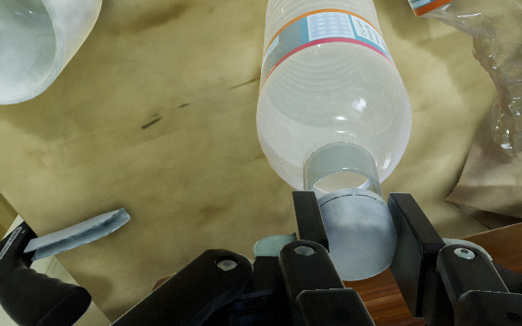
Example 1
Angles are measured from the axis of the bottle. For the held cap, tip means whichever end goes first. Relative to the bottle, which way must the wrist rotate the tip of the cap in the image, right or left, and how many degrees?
Right, 4 degrees
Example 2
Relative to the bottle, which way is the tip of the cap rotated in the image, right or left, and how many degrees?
Left, 4 degrees
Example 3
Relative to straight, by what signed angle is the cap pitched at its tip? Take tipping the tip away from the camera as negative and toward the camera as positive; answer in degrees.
+2°
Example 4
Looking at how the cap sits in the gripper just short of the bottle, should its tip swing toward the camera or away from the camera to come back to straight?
Its tip should swing 2° away from the camera.
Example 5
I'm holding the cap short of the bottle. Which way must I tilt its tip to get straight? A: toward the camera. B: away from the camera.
B
